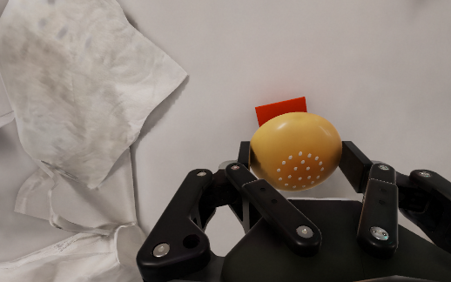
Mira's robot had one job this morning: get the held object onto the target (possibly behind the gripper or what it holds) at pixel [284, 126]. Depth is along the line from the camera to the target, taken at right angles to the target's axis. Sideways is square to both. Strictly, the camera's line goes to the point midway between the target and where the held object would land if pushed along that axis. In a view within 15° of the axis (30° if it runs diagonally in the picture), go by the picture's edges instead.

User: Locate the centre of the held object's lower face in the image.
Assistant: (293, 153)

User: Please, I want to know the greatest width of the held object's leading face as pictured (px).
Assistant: 94 px

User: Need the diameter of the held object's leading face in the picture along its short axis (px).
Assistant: 73 px

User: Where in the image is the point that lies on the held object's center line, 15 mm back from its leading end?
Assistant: (296, 165)

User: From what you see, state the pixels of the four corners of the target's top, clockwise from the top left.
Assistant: (254, 107), (305, 95), (312, 144), (264, 153)

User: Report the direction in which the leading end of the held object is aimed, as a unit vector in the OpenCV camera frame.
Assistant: [0.01, -0.56, 0.83]

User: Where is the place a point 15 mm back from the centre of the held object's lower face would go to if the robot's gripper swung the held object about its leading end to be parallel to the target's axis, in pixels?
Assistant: (296, 162)

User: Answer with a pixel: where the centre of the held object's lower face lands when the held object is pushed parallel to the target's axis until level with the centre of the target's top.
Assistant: (292, 149)

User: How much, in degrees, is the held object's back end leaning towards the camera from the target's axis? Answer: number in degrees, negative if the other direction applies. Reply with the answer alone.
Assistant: -10.8

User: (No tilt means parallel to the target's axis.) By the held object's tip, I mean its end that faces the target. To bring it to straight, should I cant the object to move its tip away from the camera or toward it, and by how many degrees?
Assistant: Tip away from the camera, 10.8°

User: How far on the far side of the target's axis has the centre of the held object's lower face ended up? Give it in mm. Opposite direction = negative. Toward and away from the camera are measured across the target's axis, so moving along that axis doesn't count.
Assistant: 21.6

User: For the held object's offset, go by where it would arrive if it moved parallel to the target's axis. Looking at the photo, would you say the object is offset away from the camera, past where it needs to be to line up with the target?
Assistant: Yes

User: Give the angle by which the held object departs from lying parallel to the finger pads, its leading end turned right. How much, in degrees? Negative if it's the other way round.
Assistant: -0.9

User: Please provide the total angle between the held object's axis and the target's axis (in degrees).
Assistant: 11.0°
